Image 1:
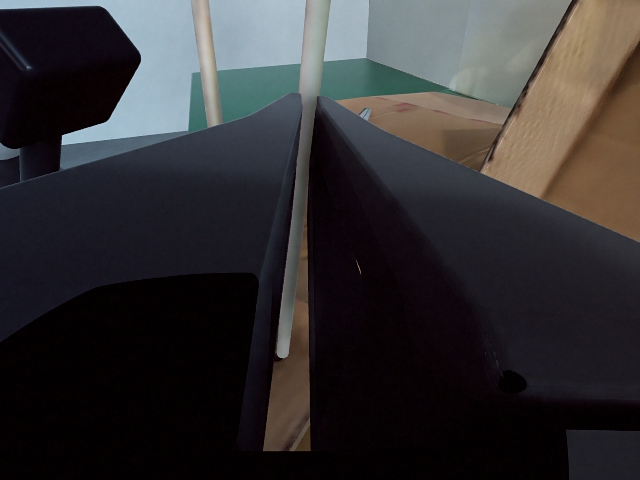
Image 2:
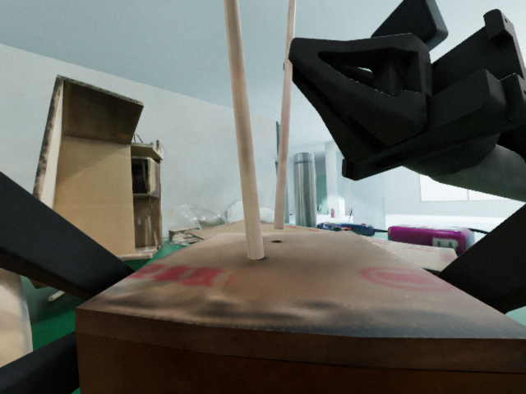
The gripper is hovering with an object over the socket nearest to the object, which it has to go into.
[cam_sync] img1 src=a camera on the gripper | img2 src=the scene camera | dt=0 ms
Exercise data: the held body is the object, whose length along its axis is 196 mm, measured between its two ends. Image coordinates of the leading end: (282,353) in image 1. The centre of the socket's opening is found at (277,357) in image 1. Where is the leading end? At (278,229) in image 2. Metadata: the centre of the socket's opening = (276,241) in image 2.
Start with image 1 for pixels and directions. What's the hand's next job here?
Tilt the object's top 7° to the left and 12° further from the camera, pivoting on its leading end. Shift the object 2.1 mm to the left and 2.9 mm further from the camera. Then guide it straight in.
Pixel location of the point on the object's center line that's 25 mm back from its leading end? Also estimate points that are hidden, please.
(286,315)
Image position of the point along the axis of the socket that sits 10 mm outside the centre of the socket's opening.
(275,339)
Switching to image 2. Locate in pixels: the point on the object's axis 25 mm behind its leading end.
(282,175)
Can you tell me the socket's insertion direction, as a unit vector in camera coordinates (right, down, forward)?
[0.03, 1.00, -0.03]
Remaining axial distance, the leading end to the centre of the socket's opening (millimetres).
4.7 mm
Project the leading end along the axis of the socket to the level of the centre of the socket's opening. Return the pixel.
(279,240)
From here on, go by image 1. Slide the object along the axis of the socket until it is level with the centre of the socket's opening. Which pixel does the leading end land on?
(283,361)
